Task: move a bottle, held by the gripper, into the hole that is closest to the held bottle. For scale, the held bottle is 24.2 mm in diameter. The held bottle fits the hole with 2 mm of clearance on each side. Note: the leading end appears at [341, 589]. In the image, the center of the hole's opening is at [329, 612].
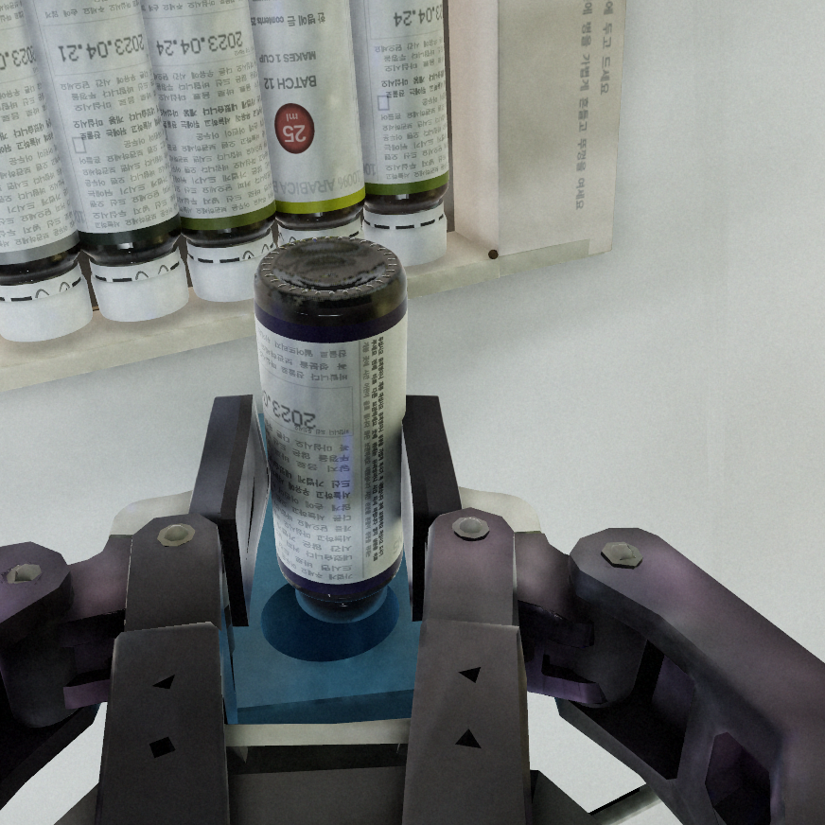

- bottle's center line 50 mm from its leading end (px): [333, 375]
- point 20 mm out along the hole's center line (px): [319, 531]
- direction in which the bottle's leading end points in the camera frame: [0.01, 0.80, 0.60]
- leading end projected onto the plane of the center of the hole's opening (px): [344, 611]
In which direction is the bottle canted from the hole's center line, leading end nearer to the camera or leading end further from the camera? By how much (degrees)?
further, 6.9°
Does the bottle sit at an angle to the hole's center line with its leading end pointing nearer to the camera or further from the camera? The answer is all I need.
further
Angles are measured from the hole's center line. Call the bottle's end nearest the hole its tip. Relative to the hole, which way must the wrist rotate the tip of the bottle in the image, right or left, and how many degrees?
Right, 3.4 degrees
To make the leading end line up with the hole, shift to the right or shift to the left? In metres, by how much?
left, 0.003 m
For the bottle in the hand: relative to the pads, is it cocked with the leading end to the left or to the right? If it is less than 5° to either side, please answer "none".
none
